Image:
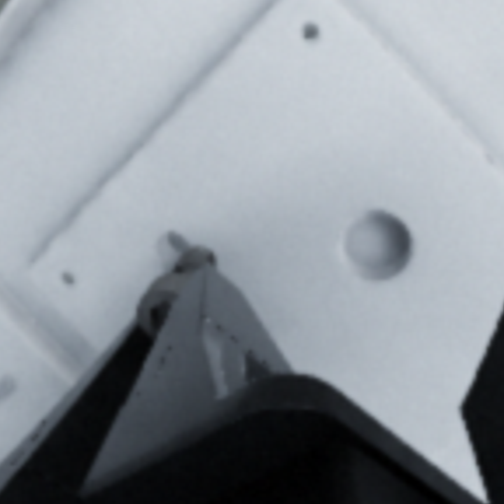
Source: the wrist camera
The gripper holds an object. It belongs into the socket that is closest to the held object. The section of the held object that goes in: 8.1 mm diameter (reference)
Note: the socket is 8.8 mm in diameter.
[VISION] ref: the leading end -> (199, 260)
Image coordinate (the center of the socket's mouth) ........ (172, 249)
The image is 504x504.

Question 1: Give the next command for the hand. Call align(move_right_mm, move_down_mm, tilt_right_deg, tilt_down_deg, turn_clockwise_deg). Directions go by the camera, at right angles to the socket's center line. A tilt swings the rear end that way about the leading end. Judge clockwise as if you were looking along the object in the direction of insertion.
align(-9.5, 2.3, -4, -2, 0)
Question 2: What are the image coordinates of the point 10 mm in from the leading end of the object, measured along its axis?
(189, 278)
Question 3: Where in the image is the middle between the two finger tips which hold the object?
(191, 293)
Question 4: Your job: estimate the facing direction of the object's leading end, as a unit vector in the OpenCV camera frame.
[0.29, -0.26, 0.92]
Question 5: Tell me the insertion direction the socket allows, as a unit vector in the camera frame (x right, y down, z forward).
[0.35, -0.23, 0.91]
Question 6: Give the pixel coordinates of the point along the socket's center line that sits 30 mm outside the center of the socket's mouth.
(127, 300)
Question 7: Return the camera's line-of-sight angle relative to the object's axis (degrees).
27
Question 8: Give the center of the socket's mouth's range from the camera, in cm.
17.1 cm
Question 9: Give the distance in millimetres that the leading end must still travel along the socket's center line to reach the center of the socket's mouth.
9.5 mm
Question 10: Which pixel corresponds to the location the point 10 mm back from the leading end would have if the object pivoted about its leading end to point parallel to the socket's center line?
(186, 277)
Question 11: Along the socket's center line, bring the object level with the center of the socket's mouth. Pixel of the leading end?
(210, 245)
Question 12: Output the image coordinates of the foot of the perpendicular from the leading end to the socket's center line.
(159, 264)
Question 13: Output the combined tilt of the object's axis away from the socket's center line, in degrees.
4
